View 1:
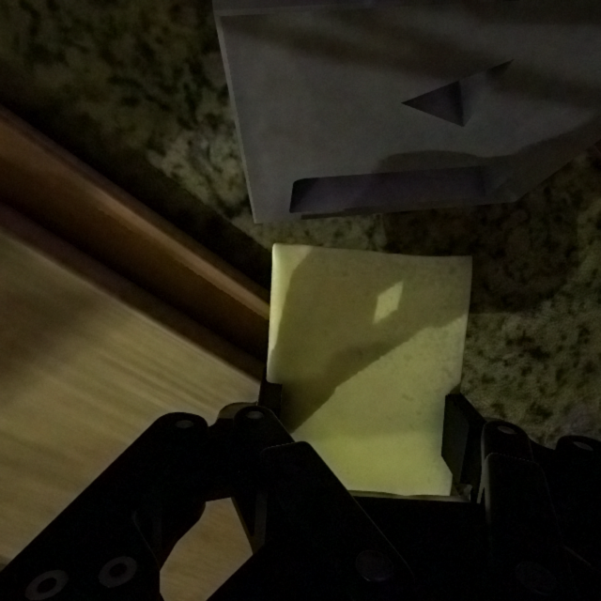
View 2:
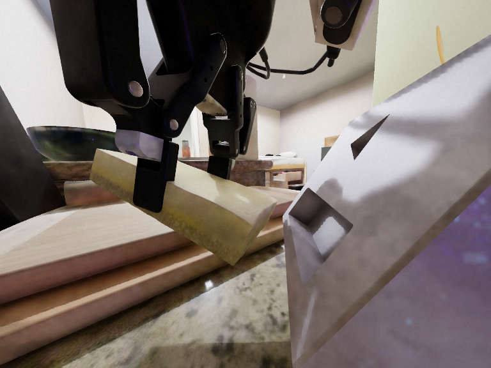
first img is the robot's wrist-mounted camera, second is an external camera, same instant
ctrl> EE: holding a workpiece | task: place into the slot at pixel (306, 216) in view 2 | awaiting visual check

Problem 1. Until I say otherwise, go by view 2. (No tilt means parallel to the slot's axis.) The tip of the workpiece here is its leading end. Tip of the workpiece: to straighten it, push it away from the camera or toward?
Away
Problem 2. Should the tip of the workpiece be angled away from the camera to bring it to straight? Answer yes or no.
yes
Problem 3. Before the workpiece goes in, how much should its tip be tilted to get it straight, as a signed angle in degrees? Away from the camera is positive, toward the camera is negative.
+13°
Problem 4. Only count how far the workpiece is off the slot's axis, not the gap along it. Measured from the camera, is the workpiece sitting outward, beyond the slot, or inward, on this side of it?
Outward
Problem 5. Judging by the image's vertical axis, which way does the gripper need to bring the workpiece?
Up
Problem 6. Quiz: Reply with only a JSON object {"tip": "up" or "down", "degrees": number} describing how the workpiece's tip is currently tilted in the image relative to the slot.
{"tip": "up", "degrees": 10}
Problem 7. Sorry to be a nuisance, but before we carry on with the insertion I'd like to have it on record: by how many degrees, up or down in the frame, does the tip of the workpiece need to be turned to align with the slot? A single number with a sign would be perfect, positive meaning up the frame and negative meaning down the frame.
-10°
